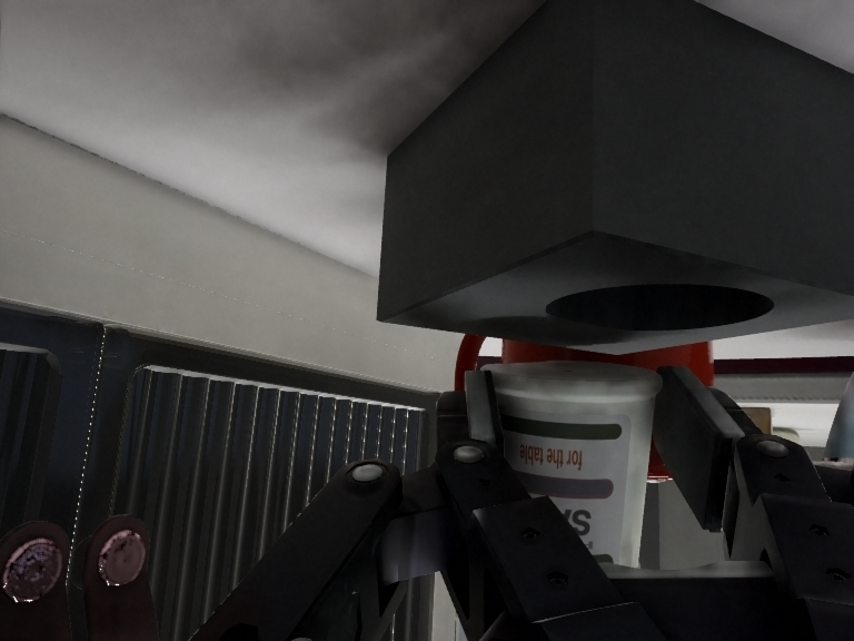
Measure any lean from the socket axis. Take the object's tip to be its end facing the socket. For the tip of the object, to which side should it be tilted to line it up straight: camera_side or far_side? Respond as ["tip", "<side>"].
["tip", "far_side"]
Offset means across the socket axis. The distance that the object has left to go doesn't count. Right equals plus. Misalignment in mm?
-18.9 mm
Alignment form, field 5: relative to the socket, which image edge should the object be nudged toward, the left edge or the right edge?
Right edge
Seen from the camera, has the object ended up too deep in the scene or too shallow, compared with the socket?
Too deep
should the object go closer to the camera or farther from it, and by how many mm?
closer to the camera, 24.3 mm
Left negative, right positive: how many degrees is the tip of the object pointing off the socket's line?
2°
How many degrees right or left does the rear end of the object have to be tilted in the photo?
2° right.
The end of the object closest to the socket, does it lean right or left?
It leans right.
